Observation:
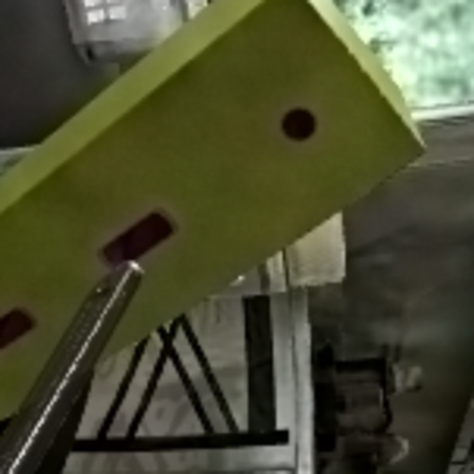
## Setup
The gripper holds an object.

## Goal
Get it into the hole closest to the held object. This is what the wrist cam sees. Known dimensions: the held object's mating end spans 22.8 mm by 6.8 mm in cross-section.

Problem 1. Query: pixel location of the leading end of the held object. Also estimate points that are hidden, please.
(122, 272)
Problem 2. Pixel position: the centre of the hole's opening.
(137, 240)
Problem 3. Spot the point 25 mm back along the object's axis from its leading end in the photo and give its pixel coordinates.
(94, 320)
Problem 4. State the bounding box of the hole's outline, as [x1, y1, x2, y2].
[98, 209, 176, 270]
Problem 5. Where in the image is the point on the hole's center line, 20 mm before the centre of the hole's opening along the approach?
(128, 275)
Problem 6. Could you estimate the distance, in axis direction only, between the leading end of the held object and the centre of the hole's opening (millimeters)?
9 mm
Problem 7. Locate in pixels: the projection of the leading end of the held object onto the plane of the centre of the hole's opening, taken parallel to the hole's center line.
(127, 256)
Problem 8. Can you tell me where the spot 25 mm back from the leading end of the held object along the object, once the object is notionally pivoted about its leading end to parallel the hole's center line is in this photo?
(109, 318)
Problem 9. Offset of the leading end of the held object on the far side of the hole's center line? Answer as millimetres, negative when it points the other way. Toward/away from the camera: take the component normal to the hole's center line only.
7
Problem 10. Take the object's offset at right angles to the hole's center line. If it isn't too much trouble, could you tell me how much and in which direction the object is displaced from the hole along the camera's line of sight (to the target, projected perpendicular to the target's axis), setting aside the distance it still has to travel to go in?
7 mm away from the camera
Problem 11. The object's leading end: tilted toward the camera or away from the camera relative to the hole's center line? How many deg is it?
toward, 6 deg
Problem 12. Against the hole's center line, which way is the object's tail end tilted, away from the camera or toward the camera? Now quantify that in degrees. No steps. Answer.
away, 6 deg
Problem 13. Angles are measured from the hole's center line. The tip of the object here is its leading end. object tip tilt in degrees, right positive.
9
